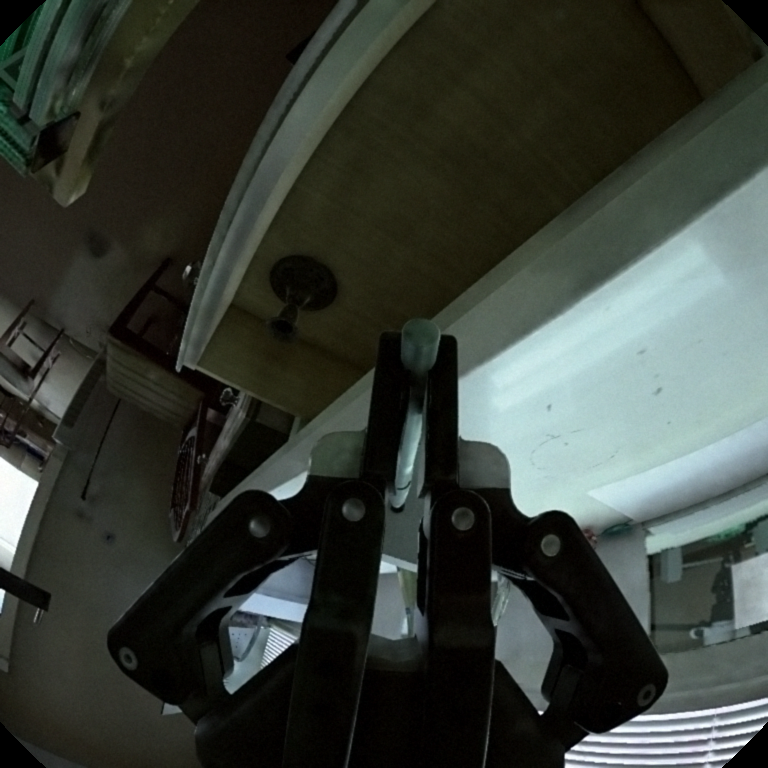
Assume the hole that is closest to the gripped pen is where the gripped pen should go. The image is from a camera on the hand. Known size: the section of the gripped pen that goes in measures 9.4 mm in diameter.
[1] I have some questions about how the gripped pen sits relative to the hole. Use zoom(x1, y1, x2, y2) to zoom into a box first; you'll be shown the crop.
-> zoom(360, 470, 460, 570)
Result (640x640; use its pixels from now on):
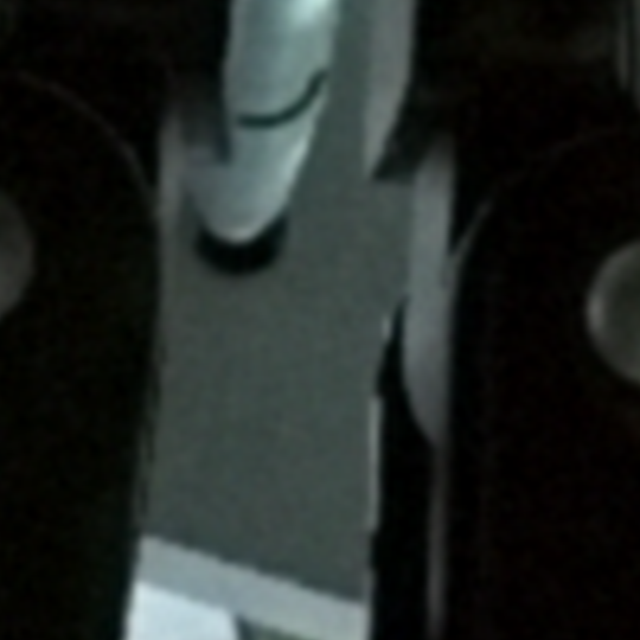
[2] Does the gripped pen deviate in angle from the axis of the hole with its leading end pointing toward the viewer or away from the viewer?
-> away
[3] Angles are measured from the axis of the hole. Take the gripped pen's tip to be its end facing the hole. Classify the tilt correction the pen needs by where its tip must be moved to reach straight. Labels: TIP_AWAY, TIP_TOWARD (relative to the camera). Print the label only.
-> TIP_TOWARD
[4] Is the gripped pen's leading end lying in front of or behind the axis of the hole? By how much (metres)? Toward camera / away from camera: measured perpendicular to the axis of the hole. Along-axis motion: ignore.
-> in front, 0.0029 m
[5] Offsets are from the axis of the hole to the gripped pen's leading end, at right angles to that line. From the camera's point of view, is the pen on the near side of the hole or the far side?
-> The near side.
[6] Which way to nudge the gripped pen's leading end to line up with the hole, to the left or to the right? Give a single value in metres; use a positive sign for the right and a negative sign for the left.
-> 0.0006
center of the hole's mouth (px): [237, 228]
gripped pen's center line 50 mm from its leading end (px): [257, 65]
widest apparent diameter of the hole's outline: 101 px
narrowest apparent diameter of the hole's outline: 94 px
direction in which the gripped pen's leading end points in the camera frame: [0.00, 0.53, 0.85]
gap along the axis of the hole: 0.0155 m
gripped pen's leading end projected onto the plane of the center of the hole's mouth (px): [227, 253]
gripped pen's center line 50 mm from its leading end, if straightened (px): [266, 20]
